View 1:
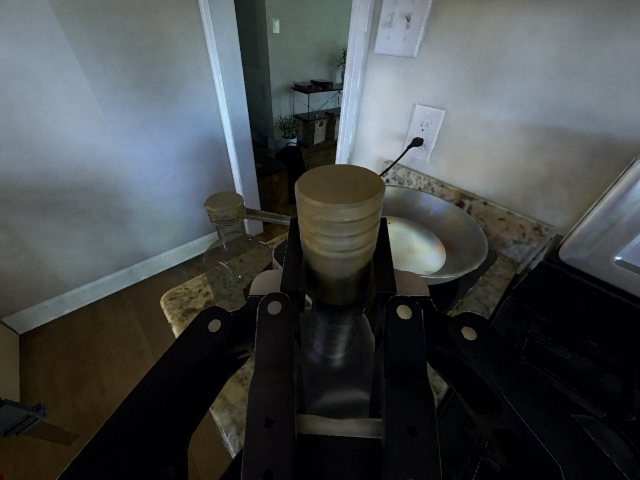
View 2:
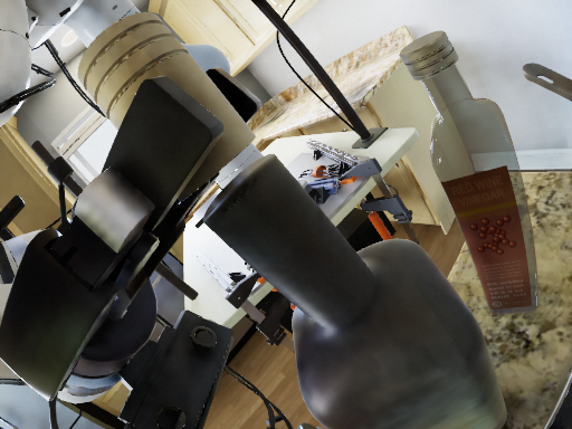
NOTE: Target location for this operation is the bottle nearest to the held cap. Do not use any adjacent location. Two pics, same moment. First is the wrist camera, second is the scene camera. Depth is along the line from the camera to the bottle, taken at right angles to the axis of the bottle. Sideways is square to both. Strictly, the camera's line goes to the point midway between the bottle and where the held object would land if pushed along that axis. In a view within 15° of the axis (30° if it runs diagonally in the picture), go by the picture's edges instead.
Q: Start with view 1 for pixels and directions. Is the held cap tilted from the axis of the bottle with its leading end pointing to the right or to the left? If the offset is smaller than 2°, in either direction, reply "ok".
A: Right

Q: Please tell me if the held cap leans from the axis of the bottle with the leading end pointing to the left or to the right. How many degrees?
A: 5° right

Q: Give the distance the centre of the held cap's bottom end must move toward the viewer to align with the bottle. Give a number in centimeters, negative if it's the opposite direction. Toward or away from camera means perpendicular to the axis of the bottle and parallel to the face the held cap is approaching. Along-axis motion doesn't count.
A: -0.28
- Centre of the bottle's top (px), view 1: [341, 284]
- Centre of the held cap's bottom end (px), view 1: [337, 278]
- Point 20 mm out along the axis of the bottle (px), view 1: [346, 257]
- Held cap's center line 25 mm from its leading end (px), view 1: [338, 239]
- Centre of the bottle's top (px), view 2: [237, 186]
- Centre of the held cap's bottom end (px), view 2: [217, 168]
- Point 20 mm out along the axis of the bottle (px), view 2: [191, 136]
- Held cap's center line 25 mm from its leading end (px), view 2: [165, 106]
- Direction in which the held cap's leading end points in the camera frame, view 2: [0.61, 0.73, 0.31]
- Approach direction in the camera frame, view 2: [0.62, 0.68, 0.39]
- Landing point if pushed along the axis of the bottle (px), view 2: [234, 186]
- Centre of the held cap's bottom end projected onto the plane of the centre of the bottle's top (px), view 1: [335, 288]

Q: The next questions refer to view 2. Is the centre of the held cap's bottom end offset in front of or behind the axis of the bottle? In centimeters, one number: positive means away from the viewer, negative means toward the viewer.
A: 0.37

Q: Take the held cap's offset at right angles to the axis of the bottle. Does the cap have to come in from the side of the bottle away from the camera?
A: Yes
